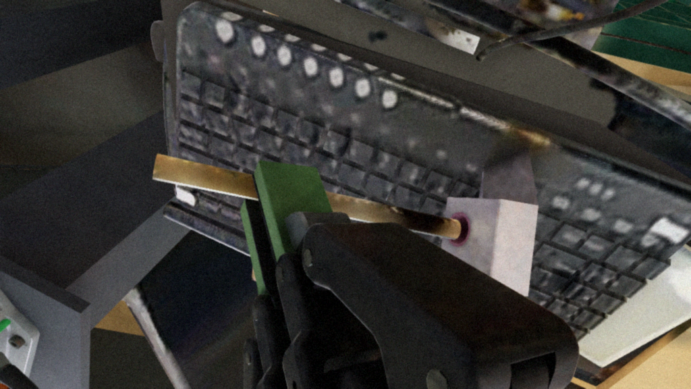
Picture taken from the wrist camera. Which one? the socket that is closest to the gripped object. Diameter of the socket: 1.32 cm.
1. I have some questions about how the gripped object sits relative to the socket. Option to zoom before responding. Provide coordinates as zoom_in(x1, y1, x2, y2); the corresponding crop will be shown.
zoom_in(370, 160, 500, 290)
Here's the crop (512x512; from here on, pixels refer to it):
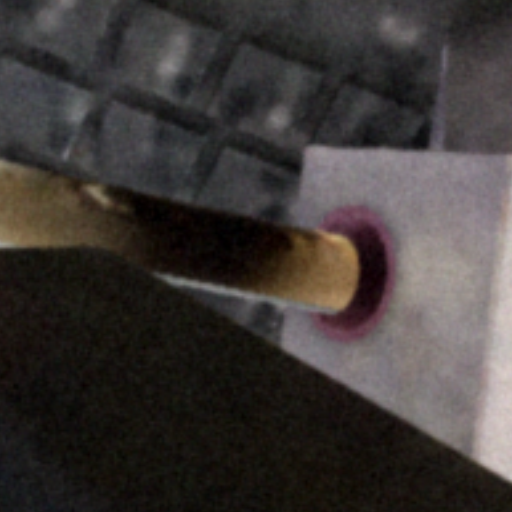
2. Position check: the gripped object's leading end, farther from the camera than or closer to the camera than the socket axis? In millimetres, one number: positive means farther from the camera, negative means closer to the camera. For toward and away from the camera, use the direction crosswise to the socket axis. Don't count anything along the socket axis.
-2.9
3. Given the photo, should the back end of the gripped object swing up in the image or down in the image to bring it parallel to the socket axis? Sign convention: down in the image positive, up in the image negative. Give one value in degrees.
4
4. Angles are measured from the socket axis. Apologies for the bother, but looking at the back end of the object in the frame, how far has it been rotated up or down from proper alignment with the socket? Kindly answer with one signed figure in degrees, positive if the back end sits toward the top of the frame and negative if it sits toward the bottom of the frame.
+4°
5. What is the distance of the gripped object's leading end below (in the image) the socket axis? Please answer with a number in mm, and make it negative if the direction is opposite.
0.4
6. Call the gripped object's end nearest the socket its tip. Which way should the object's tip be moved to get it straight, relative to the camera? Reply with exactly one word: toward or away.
away
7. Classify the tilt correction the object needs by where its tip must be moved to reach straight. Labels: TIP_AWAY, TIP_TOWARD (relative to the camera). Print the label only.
TIP_AWAY
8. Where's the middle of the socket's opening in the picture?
[347, 273]
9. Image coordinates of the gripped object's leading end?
[335, 275]
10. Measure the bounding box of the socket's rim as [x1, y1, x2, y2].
[309, 216, 387, 331]
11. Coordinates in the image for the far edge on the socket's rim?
[310, 268]
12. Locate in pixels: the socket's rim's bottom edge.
[341, 331]
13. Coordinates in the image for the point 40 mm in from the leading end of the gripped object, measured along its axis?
[21, 209]
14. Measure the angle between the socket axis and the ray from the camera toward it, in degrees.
50°
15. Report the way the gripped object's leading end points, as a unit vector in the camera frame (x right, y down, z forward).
[0.91, 0.20, 0.36]
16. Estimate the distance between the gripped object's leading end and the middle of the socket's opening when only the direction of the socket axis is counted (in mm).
4.1 mm
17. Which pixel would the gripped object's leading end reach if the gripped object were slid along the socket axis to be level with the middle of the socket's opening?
[363, 278]
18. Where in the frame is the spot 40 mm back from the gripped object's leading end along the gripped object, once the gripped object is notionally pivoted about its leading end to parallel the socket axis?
[28, 236]
